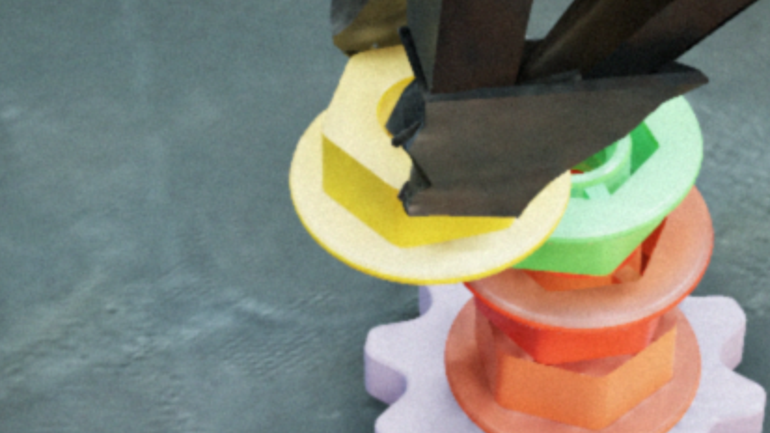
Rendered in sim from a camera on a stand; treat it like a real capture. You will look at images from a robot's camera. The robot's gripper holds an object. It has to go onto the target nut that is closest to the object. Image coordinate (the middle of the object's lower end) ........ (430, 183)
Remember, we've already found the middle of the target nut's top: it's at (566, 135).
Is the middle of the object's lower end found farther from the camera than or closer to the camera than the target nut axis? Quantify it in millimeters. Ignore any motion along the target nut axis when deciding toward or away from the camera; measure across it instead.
12.9 mm closer

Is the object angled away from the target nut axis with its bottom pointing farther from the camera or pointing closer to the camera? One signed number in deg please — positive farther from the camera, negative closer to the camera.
1

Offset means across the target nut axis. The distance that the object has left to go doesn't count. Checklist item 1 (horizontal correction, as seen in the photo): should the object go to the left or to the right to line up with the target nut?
Right

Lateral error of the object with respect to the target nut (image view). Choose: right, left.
Left
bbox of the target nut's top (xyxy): [430, 42, 702, 235]
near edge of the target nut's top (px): (565, 236)
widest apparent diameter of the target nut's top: 273 px
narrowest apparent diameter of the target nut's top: 192 px
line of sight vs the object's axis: 43 deg
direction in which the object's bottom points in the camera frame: [0.01, 0.69, 0.72]
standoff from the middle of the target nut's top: 3.9 mm
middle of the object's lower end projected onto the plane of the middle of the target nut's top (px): (430, 205)
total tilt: 1 deg
